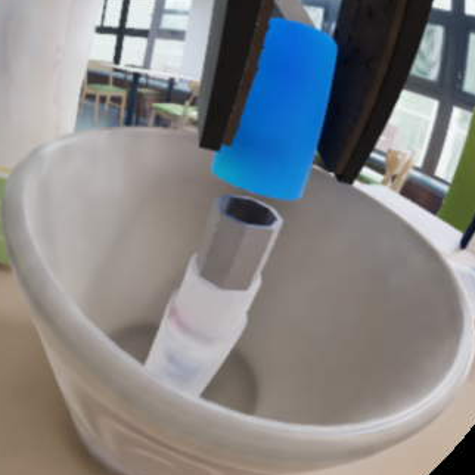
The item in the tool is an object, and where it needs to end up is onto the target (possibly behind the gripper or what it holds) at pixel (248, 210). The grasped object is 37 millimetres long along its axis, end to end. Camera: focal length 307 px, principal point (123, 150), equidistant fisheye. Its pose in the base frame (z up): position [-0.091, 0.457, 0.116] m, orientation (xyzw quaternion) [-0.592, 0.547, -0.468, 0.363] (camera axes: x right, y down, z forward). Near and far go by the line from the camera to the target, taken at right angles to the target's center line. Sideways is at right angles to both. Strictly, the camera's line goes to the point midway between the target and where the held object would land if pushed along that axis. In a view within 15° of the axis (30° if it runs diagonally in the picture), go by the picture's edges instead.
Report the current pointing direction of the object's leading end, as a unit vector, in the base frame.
[-0.08, 0.05, -1.00]

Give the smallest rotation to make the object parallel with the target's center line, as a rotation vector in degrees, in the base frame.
[-3, -5, 0]

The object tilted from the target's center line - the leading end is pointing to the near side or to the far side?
Near side

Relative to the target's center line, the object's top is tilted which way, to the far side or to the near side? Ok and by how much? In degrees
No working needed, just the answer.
Far side, 5°
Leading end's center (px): (256, 181)
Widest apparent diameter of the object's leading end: 94 px
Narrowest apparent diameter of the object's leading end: 20 px
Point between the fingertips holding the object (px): (272, 135)
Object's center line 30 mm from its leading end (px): (285, 61)
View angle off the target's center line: 67°
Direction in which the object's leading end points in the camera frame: [-0.20, 0.96, 0.21]
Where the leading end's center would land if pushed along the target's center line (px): (247, 210)
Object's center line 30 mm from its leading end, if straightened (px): (286, 60)
